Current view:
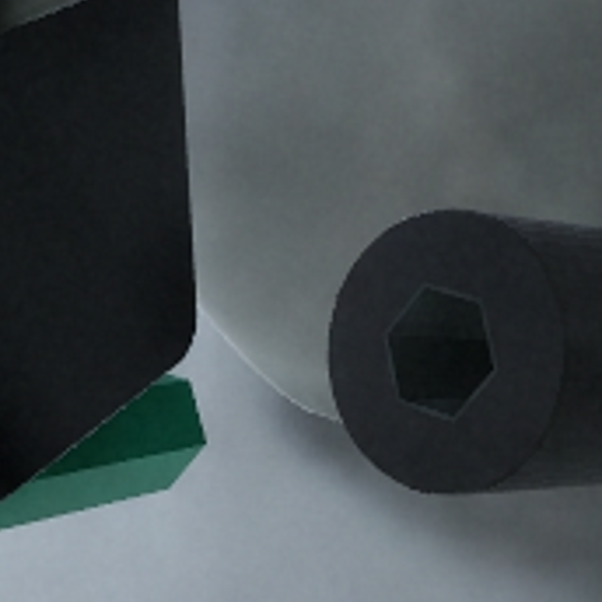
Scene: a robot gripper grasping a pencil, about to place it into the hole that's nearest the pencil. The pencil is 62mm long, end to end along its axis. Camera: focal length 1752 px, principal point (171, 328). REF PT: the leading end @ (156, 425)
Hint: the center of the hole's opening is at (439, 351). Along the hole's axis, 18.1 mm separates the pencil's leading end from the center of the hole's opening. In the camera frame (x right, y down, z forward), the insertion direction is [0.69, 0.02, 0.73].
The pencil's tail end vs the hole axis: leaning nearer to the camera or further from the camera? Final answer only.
Nearer
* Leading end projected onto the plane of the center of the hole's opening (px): (330, 421)
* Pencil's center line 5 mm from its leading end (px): (112, 433)

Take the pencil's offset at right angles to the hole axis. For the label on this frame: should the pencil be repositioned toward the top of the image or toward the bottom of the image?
Top

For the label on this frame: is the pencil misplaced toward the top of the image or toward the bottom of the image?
Bottom

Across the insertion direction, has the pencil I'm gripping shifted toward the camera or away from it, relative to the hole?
It has shifted away from the camera.

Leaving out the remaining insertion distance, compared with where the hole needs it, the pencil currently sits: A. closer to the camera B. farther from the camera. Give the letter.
B
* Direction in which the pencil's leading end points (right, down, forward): [0.55, -0.06, 0.83]
